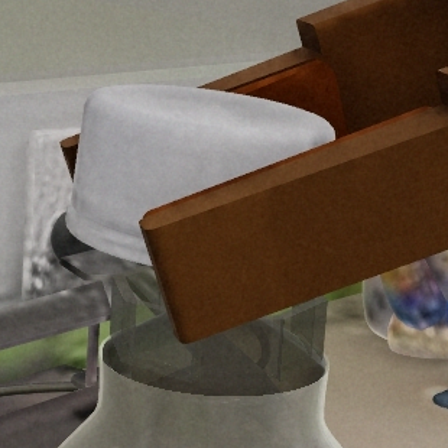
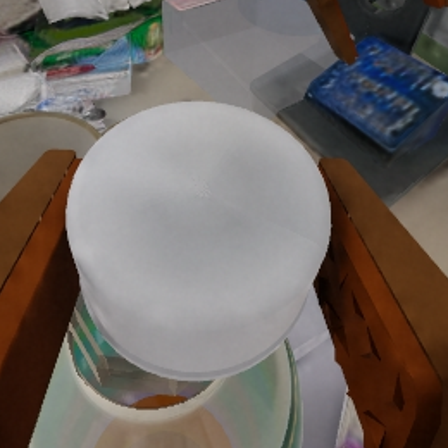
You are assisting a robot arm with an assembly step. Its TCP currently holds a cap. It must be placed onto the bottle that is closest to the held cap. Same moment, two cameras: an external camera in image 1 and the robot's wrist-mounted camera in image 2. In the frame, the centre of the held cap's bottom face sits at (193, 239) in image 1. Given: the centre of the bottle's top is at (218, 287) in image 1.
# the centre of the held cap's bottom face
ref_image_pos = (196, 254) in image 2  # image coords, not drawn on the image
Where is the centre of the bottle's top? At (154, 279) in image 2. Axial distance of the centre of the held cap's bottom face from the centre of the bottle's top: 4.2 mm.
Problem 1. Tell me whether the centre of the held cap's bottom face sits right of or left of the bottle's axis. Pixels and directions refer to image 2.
right
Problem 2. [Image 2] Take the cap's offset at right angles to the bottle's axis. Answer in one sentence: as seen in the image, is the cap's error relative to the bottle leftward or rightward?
Its error is rightward.
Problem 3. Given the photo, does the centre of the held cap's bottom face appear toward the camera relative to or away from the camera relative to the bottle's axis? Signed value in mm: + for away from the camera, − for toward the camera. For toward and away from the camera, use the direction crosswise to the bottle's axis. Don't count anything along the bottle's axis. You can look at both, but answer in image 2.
1
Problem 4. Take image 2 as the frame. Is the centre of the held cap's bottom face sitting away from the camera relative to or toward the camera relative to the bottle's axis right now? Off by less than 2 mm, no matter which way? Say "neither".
neither
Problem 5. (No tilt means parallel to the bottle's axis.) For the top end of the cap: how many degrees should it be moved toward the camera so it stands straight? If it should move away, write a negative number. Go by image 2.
-4°
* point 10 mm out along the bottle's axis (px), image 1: (224, 203)
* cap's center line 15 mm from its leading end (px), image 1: (210, 115)
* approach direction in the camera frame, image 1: [-0.06, 0.97, 0.23]
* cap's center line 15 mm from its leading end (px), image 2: (201, 193)
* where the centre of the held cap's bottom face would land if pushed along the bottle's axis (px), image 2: (195, 270)
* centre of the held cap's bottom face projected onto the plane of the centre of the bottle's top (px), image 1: (191, 274)
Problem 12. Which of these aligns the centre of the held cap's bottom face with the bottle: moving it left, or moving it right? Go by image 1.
right
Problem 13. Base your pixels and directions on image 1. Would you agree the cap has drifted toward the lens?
No
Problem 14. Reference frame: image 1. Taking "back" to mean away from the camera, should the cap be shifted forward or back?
forward
